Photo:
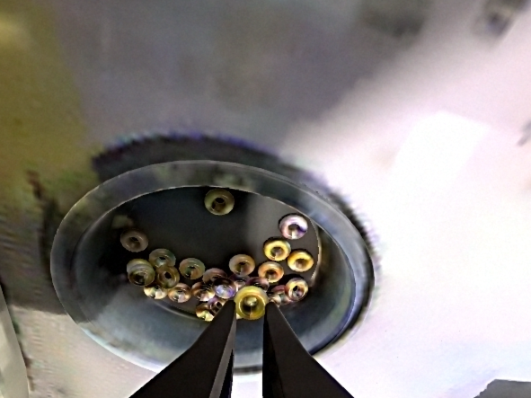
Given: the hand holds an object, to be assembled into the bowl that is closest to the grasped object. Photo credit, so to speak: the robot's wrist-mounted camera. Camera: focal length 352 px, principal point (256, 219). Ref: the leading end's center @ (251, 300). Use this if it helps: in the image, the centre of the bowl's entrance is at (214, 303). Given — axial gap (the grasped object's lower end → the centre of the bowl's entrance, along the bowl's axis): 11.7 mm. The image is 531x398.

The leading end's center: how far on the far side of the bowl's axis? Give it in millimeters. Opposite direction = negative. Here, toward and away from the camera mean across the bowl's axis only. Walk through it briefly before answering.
Leading end at (251, 300), bowl at (214, 303)
Gap along the axis ≈ 11.7 mm
Pushed straight in, it lands at (252, 273)
Its miss has a component of 33.2 px closer to the camera
Scale that way ≈ 1.86 px/mm
Offset = 33.2 / 1.86 = 17.8 mm
Final answer: -17.8
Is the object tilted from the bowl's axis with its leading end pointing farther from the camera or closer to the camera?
farther
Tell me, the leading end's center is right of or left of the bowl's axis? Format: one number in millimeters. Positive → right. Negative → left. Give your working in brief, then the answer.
Leading end at (251, 300), bowl at (214, 303)
Gap along the axis ≈ 11.7 mm
Pushed straight in, it lands at (252, 273)
Its miss has a component of 34.7 px right
Scale that way ≈ 2.78 px/mm
Offset = 34.7 / 2.78 = 12.5 mm
Final answer: +12.5
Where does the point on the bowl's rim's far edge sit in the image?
(211, 375)
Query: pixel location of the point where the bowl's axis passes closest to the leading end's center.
(210, 330)
